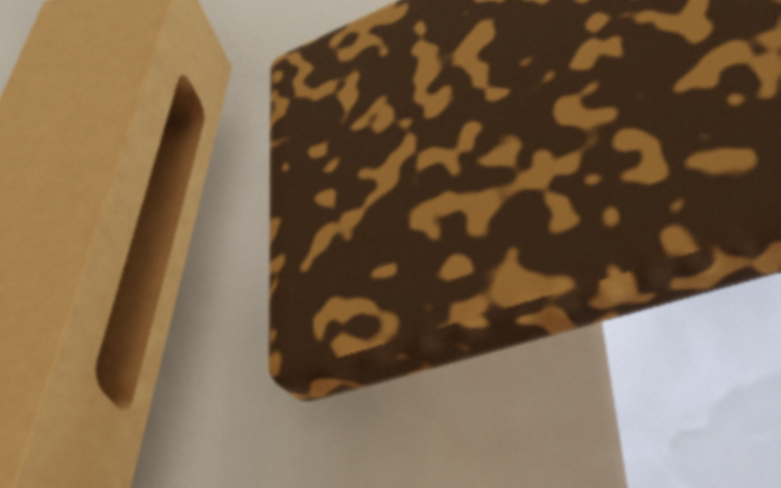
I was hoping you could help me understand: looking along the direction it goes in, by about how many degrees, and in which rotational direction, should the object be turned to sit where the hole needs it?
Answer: 4° clockwise
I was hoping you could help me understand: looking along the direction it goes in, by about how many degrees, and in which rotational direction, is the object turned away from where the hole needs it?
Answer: 4° counterclockwise
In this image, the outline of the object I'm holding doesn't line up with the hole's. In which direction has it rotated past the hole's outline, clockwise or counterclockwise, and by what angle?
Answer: Counterclockwise, 4°.
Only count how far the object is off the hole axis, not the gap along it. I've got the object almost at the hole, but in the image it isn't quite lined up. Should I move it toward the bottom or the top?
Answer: top
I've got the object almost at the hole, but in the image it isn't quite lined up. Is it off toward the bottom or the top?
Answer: bottom
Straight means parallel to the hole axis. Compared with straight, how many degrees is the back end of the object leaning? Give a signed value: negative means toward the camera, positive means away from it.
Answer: -4°
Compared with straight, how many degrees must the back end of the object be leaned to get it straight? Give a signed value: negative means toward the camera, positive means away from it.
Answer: +4°
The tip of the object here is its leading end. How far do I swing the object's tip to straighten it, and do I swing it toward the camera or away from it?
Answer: 4°, toward the camera
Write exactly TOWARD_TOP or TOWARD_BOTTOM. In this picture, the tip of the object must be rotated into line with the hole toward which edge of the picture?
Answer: TOWARD_TOP
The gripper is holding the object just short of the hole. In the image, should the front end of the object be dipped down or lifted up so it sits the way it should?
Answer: up
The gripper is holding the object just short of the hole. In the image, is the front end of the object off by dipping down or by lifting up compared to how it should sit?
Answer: down
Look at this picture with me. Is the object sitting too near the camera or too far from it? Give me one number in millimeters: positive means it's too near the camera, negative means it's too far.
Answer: +1.3 mm
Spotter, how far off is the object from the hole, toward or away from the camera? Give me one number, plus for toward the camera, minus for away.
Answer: +1.3 mm
